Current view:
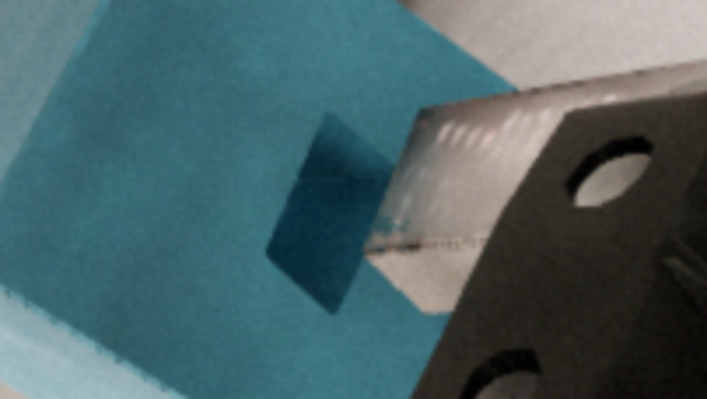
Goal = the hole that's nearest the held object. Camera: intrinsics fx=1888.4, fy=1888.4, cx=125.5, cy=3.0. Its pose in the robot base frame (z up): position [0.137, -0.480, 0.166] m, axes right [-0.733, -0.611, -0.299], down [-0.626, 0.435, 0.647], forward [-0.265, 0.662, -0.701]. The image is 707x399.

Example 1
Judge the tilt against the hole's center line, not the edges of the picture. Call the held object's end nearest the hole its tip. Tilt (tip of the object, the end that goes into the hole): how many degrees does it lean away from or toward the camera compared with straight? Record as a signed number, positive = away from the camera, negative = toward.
-4°
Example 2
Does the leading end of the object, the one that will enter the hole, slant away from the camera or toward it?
toward
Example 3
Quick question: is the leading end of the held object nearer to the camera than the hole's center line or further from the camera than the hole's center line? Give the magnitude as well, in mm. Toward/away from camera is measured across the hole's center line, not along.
Nearer, 5.1 mm
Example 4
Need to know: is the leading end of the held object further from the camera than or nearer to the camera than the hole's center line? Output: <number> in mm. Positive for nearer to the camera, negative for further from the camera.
+5.1
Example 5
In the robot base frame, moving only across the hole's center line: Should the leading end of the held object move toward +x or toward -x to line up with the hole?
-x
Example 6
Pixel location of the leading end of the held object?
x=420, y=210
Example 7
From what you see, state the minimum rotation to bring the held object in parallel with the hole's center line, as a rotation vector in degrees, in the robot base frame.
[-4, 1, 2]
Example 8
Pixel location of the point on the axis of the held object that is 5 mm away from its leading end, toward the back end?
x=461, y=207
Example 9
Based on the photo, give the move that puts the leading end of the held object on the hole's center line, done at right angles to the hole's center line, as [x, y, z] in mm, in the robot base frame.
[-3.9, -1.4, -3.0]
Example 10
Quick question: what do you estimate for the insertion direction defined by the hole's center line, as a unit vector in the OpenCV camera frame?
[-0.43, 0.12, 0.90]
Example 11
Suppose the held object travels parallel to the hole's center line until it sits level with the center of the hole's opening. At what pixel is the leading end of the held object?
x=282, y=216
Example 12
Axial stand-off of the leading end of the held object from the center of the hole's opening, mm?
21.6 mm
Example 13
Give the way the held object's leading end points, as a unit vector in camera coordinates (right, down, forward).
[-0.50, 0.14, 0.86]
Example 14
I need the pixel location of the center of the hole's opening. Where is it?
x=331, y=212
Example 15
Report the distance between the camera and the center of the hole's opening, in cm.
17.3 cm
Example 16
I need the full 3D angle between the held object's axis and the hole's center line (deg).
5 degrees
